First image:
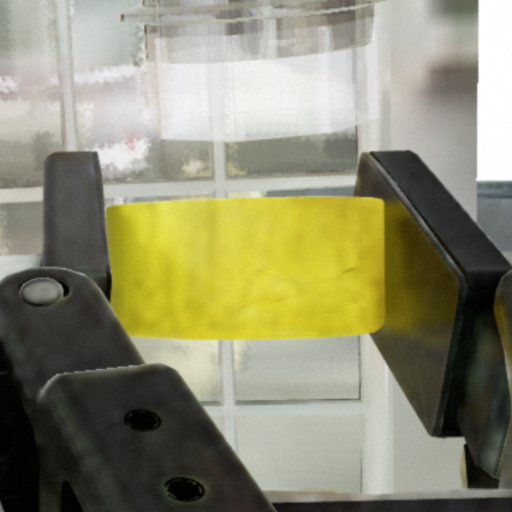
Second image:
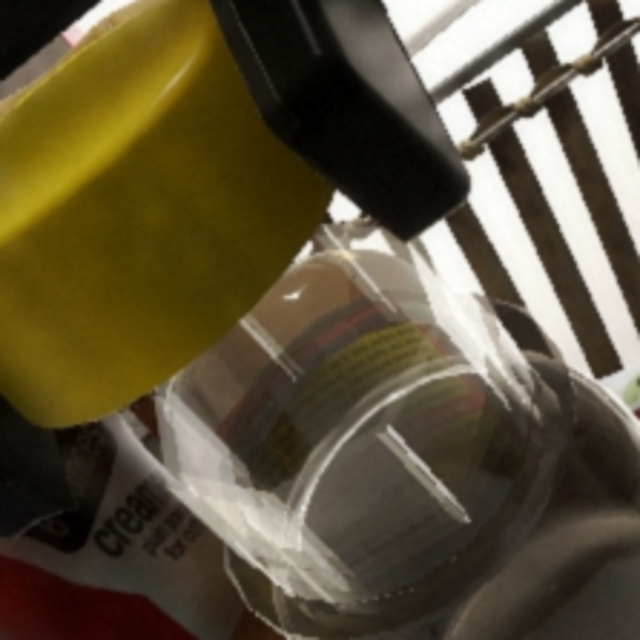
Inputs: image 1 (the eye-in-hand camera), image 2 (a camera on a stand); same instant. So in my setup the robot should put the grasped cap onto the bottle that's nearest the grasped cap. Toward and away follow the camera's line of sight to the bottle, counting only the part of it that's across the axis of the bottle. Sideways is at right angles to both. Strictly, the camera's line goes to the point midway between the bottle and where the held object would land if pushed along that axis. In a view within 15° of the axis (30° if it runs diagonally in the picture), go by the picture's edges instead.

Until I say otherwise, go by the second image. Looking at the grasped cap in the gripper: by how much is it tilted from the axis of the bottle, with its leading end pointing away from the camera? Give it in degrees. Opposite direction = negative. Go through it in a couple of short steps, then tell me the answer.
If it were straight, the grasped cap would be seen about 57° from end-on
It's seen about 71° from end-on
Its rear end leans 71 - 57 = 14° farther from the camera, so its leading end points closer to the camera
Answer: -14

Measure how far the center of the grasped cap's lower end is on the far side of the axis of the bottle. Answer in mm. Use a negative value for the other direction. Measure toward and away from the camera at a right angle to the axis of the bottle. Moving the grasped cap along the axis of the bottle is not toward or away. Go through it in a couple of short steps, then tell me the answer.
The second image: leading end at (182, 269), bottle at (294, 354)
The first image: leading end at (241, 203), bottle at (261, 124)
Let g be the gap along the axis, d the offset away from the second image's camera, and s the offset to the right in the second image
s ≈ -1.8 mm
In the second image it looks 11.4 mm out along the axis: 0.79 g + 0.61 d + 0.01 s = 11.4
In the first image it looks 9.8 mm out along the axis: 0.99 g + 0.14 d + 0.02 s = 9.8
Solving: g = 8.9 mm, d = 7.2 mm
Answer: 7.2
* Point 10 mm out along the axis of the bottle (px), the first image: (263, 200)
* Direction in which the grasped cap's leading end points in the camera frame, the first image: [-0.02, -1.00, -0.01]
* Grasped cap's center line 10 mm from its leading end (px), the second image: (102, 183)
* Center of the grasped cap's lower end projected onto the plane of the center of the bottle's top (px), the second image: (243, 332)
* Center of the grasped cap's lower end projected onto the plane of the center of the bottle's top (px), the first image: (239, 133)

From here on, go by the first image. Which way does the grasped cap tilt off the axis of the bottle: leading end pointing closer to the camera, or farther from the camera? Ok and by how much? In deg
14° farther

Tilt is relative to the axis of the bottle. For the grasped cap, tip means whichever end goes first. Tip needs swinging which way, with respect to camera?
Toward the camera.

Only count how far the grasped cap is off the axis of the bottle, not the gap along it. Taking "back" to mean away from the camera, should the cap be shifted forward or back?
back
